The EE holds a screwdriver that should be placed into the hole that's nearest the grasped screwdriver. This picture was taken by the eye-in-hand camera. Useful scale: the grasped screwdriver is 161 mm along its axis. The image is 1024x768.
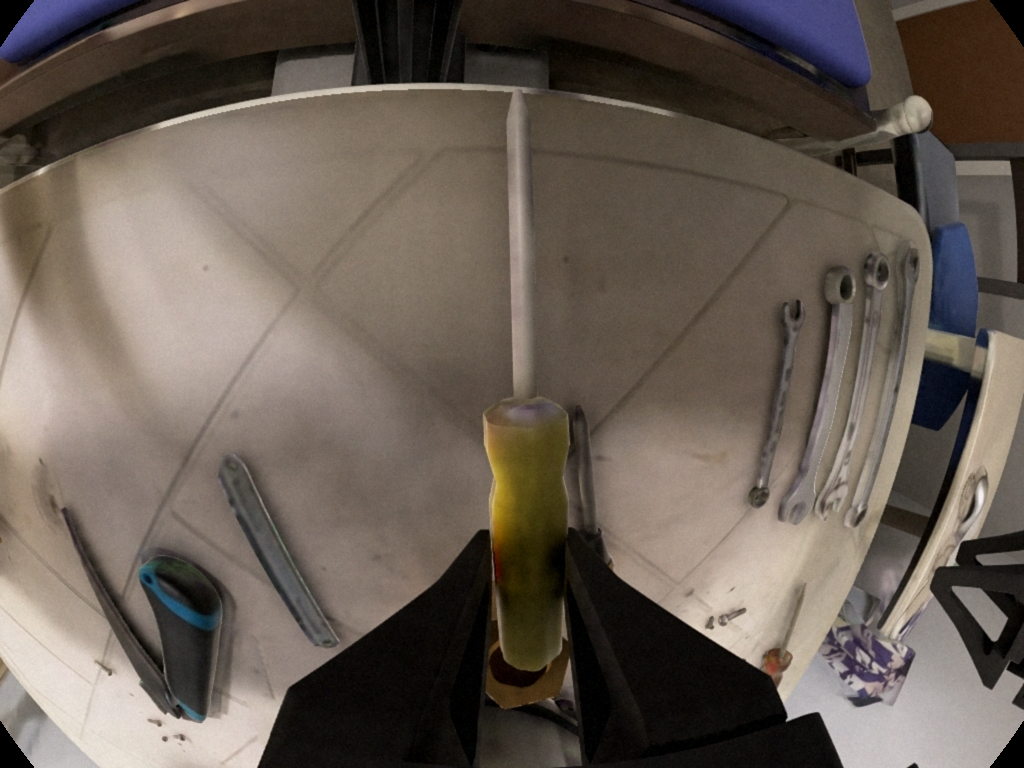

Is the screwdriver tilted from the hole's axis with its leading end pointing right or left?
right
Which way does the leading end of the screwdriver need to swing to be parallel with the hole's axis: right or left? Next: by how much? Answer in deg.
3 deg left
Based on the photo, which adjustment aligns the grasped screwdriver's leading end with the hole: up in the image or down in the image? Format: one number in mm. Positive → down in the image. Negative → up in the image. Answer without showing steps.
0
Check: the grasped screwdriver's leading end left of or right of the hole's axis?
right
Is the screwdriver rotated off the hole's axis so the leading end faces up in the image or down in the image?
down
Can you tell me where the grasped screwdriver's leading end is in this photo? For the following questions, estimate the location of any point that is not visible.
(531, 657)
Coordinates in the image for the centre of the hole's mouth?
(519, 659)
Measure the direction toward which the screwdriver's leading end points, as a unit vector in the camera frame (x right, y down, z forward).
[0.03, 0.97, 0.26]
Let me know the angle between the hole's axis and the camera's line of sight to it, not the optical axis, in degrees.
7
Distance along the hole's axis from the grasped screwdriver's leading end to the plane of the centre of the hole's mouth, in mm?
Can't tell exactly when looking along the axis: roughly 0 to 11 mm. A side view would settle it.
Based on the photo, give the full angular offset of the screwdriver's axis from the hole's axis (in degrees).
31
